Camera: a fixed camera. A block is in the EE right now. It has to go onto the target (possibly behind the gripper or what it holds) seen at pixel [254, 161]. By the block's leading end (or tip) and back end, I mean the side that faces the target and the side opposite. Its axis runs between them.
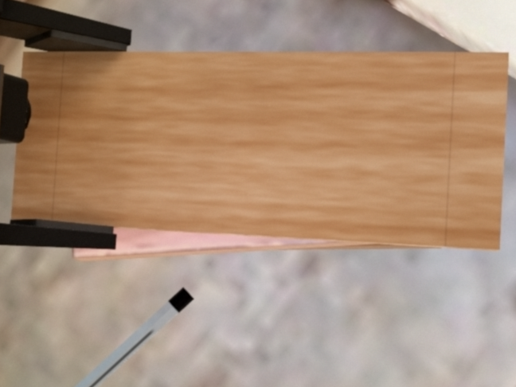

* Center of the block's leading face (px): [252, 148]
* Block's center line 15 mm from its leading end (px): [245, 144]
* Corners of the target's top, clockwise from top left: [64, 91], [444, 59], [460, 236], [71, 259]
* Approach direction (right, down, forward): [0.15, 0.12, 0.98]
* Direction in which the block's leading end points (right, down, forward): [0.32, 0.07, 0.94]
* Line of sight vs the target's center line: 9.2°
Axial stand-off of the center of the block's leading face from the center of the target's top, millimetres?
Unclear from nearly end-on: probably 7 to 55 mm. A look from the side would help.
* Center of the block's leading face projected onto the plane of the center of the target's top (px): [253, 159]
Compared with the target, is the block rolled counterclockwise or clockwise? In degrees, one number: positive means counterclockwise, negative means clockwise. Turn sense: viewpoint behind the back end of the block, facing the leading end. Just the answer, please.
-7.6
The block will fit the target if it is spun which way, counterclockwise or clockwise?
counterclockwise
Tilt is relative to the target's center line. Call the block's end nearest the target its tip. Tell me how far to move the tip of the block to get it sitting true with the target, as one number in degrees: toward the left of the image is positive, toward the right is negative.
9.9°
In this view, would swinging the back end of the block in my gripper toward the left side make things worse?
Yes
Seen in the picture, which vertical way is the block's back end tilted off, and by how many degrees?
Down, 2.8°
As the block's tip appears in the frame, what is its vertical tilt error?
Tip tilted up
